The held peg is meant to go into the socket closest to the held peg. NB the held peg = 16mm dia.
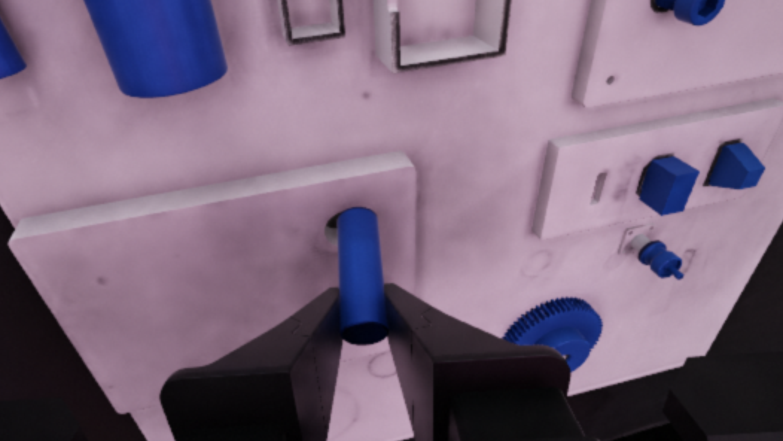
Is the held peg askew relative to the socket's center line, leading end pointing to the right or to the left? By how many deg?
15 deg right

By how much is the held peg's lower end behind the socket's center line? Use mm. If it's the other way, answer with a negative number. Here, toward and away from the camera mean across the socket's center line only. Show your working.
Leading end at (357, 219), socket at (345, 229)
Gap along the axis ≈ 7.1 mm
Pushed straight in, it lands at (353, 210)
Its miss has a component of 14.6 px toward the viewer
Scale that way ≈ 2.01 px/mm
Offset = 14.6 / 2.01 = 7.3 mm
Final answer: -7.3

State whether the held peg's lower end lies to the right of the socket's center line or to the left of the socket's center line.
Right

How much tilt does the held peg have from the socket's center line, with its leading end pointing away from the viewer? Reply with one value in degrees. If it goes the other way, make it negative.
-11
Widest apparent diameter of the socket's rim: 42 px
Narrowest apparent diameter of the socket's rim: 34 px
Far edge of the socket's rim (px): (351, 244)
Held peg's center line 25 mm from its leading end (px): (360, 272)
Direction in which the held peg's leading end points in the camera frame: [-0.04, -0.80, 0.61]
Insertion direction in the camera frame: [-0.23, -0.60, 0.77]
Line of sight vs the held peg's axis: 49 deg
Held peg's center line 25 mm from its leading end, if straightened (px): (374, 258)
